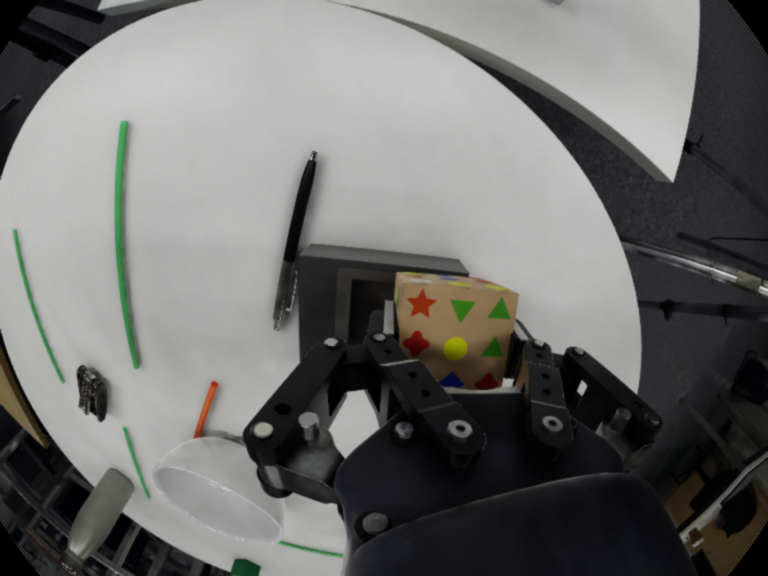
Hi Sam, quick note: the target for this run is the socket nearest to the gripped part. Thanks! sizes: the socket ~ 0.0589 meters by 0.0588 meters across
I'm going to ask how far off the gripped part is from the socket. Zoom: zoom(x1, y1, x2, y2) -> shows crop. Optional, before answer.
zoom(260, 130, 610, 480)
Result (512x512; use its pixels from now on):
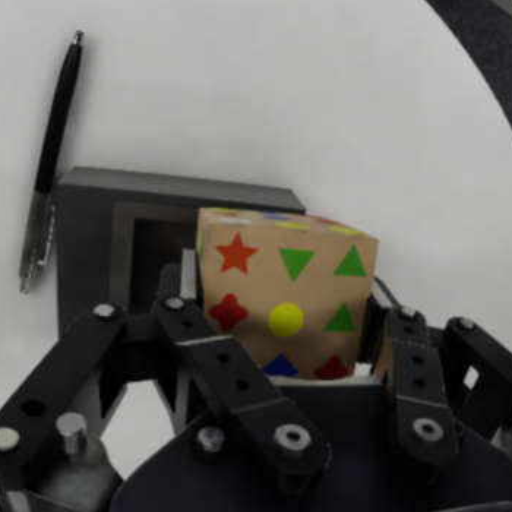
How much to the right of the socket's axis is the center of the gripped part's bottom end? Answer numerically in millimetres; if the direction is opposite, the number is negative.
28.9
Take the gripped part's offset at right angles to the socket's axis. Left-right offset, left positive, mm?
-28.9 mm
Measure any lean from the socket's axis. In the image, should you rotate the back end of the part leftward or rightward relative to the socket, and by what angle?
Leftward, 3°
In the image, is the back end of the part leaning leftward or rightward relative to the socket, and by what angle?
Rightward, 3°
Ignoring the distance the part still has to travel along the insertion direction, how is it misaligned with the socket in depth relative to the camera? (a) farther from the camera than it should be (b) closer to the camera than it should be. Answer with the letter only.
b
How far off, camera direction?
4.2 mm too close to the camera.
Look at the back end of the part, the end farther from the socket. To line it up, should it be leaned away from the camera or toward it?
Away
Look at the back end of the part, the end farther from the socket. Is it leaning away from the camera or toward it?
Toward it
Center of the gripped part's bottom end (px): [258, 274]
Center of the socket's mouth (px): [191, 287]
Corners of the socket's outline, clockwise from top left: [128, 216], [269, 231], [246, 347], [121, 335]
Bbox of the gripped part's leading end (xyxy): [189, 206, 326, 336]
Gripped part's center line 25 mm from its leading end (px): [268, 291]
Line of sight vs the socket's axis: 28°
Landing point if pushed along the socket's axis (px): [256, 269]
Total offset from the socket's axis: 29.2 mm
